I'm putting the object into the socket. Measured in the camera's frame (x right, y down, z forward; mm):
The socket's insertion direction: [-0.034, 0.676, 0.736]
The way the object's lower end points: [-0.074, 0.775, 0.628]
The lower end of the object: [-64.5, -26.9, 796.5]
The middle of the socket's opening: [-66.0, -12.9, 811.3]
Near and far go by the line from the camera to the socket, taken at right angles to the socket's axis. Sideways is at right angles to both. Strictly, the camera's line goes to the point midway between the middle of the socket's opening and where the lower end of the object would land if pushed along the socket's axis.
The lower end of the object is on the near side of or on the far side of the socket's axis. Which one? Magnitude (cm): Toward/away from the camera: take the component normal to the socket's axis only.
0.02 cm to the far side
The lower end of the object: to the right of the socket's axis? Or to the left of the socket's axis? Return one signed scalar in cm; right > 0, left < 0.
0.08
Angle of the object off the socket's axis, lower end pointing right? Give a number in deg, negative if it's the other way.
-3
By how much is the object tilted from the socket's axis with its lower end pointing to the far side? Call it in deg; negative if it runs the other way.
-8
